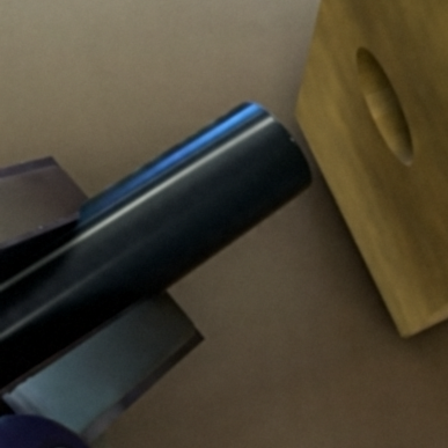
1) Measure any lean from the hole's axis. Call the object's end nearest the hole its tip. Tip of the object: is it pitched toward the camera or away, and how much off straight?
Away, 10°

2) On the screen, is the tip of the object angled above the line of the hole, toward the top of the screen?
Yes

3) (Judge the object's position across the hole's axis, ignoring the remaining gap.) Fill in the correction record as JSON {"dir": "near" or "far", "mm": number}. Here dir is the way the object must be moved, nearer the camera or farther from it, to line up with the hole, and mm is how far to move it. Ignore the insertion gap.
{"dir": "far", "mm": 2}

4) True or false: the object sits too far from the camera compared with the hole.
False

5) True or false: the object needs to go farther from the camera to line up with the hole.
True
